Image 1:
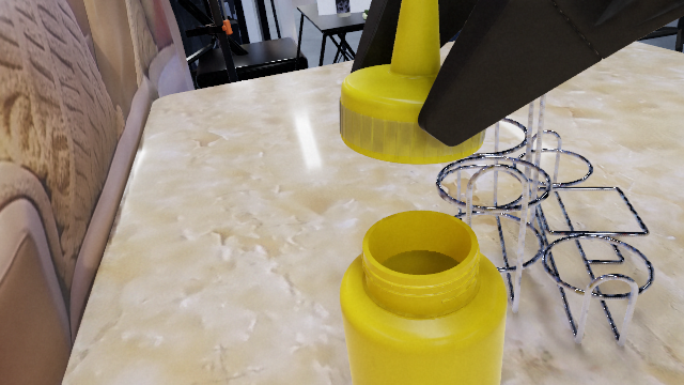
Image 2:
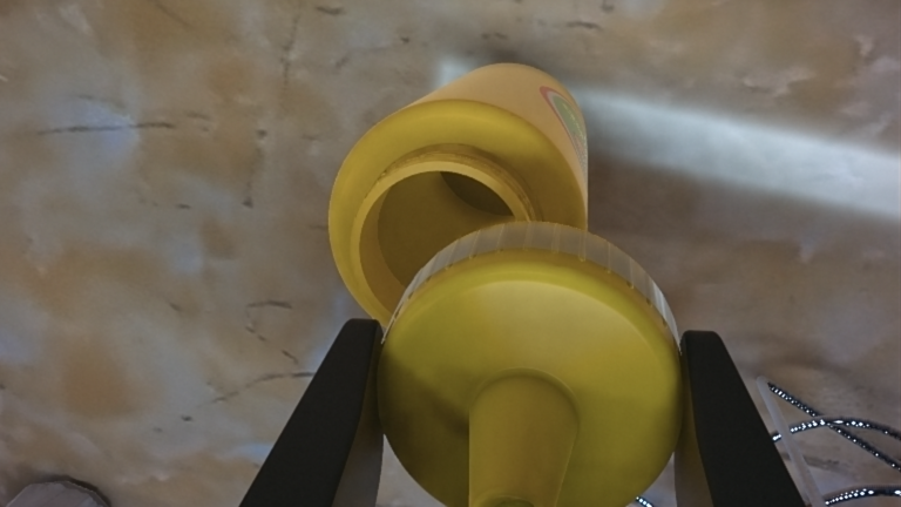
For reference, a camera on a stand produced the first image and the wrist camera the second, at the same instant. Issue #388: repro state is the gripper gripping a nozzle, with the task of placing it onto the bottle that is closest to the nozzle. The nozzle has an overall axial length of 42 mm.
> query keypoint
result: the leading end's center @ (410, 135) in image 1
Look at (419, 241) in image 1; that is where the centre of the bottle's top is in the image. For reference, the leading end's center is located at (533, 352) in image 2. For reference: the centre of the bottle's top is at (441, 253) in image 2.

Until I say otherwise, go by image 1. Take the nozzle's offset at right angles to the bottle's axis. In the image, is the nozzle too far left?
Yes
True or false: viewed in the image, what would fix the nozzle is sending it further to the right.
True
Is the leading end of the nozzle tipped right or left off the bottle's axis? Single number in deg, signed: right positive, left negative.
-6
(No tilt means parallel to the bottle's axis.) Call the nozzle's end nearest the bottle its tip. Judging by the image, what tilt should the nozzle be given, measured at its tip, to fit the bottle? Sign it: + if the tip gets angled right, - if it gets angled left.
6°
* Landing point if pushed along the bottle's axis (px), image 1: (413, 204)
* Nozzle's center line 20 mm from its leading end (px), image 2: (522, 432)
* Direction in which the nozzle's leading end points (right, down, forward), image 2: [0.15, -0.36, 0.92]
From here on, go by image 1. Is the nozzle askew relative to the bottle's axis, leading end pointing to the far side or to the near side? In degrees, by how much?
Near side, 2°
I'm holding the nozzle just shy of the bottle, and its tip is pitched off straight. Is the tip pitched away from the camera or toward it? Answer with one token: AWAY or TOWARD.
TOWARD
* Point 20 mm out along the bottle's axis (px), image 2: (419, 290)
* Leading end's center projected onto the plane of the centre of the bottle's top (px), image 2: (541, 301)
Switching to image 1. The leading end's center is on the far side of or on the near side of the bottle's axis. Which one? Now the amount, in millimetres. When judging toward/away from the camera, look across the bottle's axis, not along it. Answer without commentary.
Far side, 18 mm
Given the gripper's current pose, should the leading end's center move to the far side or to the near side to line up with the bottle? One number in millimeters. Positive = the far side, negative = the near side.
-18
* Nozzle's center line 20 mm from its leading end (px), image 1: (415, 60)
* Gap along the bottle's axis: 23 mm
